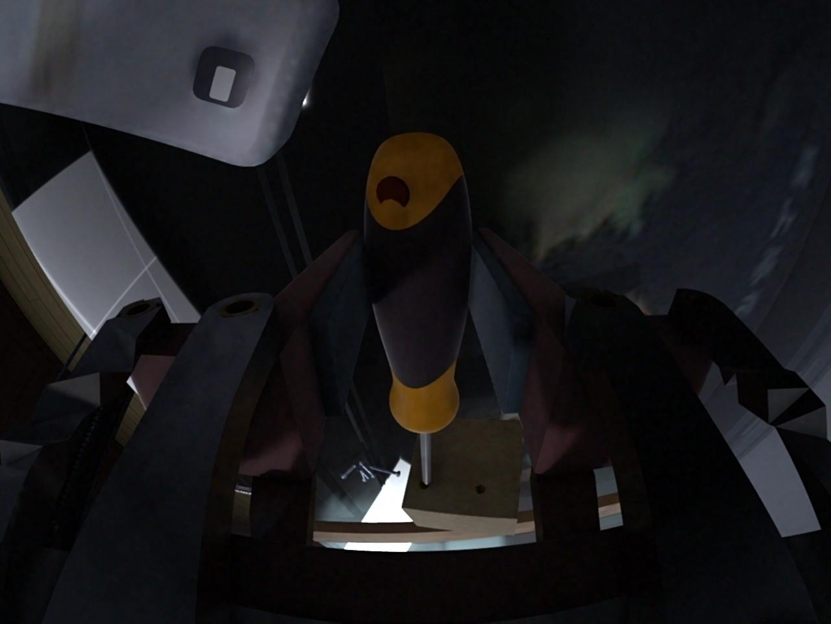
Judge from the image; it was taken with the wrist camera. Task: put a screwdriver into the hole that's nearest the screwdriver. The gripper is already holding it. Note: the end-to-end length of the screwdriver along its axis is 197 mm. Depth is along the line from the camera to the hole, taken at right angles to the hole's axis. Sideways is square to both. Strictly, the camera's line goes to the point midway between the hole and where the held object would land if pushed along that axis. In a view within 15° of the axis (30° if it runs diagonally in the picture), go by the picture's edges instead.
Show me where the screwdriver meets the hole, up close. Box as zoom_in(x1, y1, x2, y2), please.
zoom_in(390, 450, 490, 550)
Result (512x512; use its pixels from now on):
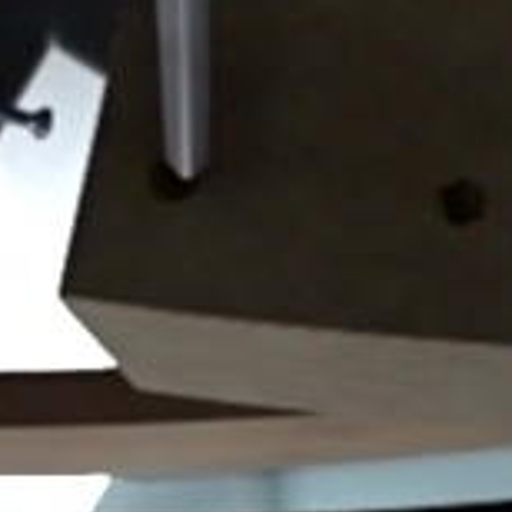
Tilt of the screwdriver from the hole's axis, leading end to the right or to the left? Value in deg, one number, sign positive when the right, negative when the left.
-9
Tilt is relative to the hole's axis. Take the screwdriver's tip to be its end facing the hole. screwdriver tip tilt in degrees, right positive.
-9
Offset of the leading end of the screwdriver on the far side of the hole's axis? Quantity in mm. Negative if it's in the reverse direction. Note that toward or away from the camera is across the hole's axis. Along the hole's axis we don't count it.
-0.9
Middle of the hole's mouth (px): [174, 176]
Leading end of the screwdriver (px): [188, 171]
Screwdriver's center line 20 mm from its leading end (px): [187, 108]
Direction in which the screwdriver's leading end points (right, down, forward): [0.03, 0.75, 0.66]
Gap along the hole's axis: 1.7 mm
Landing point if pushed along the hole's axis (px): [191, 176]
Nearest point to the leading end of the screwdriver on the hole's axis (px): [172, 172]
